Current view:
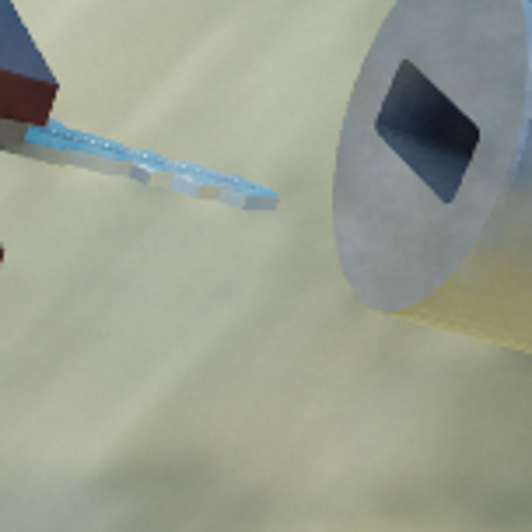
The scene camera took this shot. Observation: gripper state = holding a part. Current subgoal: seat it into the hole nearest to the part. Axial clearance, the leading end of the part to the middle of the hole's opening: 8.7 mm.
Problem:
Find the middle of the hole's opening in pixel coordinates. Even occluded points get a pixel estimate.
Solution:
[426, 130]
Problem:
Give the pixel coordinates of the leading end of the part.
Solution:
[277, 202]
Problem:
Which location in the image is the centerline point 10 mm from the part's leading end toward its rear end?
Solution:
[159, 171]
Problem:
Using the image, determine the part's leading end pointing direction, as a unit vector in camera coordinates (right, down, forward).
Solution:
[0.95, 0.25, 0.17]
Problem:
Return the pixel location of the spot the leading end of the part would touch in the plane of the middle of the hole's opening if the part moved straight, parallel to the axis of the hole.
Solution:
[368, 227]
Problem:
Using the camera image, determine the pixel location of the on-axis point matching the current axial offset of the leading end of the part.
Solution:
[333, 103]
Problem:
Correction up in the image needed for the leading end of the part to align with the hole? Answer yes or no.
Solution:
Yes
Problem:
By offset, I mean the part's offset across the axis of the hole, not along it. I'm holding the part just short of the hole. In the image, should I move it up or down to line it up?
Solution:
up
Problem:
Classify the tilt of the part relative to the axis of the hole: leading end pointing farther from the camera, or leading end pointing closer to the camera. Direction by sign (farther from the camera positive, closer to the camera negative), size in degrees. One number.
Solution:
-15
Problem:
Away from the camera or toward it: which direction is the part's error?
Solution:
Away from the camera.
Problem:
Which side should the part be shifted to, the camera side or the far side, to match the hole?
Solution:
The camera side, 5.1 mm.
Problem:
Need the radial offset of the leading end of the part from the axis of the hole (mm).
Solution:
10.3
